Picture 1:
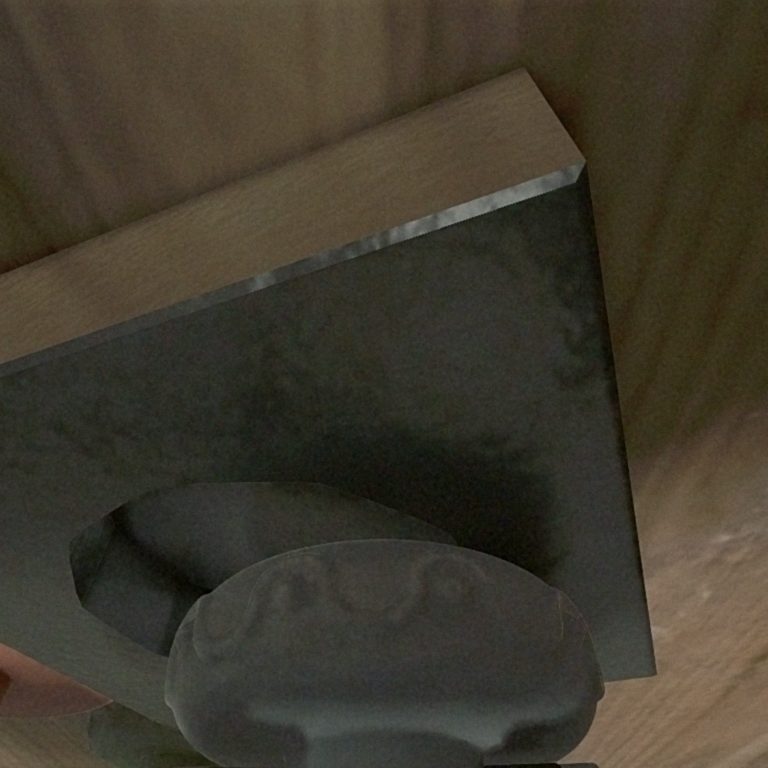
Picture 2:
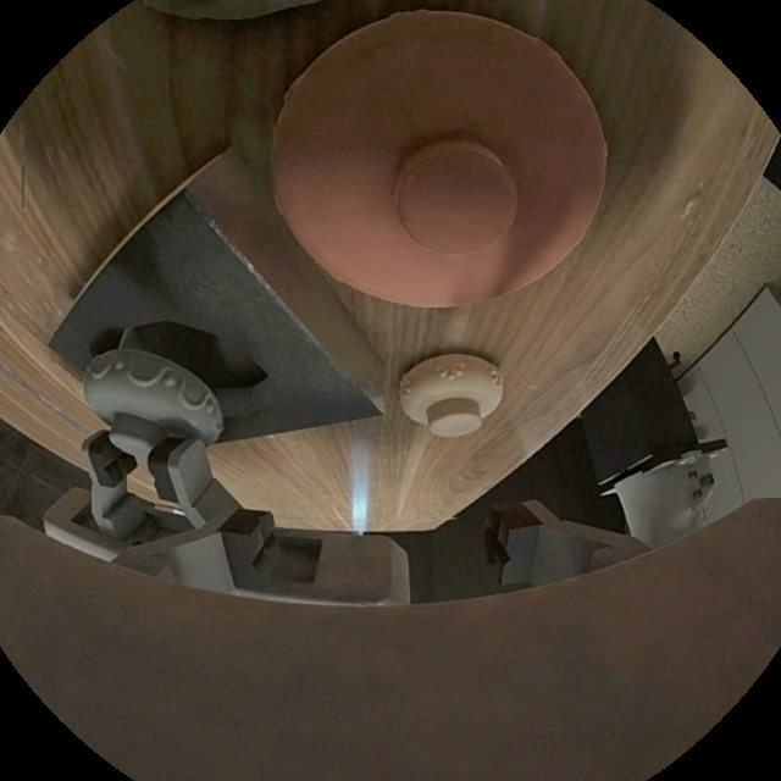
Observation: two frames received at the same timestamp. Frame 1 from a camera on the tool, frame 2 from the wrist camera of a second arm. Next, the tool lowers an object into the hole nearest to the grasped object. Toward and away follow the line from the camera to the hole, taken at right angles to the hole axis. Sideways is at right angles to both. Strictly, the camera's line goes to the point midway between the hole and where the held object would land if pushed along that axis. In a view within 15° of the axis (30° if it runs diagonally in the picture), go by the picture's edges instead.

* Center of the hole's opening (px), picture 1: [281, 603]
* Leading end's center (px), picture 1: [384, 626]
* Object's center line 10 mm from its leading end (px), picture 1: [384, 694]
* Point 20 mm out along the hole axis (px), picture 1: [260, 743]
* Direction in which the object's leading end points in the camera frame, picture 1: [0.00, -0.68, 0.73]
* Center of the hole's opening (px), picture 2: [191, 378]
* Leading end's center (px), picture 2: [157, 388]
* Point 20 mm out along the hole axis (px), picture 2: [177, 426]
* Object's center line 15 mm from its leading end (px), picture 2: [146, 421]
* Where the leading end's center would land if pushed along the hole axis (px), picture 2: [160, 380]
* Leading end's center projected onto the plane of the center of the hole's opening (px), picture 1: [384, 603]
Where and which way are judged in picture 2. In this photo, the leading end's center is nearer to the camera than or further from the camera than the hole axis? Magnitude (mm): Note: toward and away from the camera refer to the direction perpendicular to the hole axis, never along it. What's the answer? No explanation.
Further, 11.8 mm
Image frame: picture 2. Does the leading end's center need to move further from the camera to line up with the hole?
No
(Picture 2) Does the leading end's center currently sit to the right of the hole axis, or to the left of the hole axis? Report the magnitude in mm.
Left, 12.2 mm
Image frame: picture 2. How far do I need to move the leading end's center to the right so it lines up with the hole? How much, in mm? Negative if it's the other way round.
12.2
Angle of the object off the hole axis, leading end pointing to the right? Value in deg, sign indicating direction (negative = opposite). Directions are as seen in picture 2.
1
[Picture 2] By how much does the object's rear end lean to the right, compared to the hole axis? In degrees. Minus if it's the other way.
-1
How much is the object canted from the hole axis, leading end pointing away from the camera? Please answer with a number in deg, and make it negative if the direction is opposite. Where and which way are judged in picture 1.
0
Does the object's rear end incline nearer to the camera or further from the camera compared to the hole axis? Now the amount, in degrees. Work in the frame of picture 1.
0°
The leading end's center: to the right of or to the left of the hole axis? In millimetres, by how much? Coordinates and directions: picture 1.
Right, 16.9 mm
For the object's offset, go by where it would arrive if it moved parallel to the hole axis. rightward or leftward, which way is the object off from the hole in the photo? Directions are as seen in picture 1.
rightward
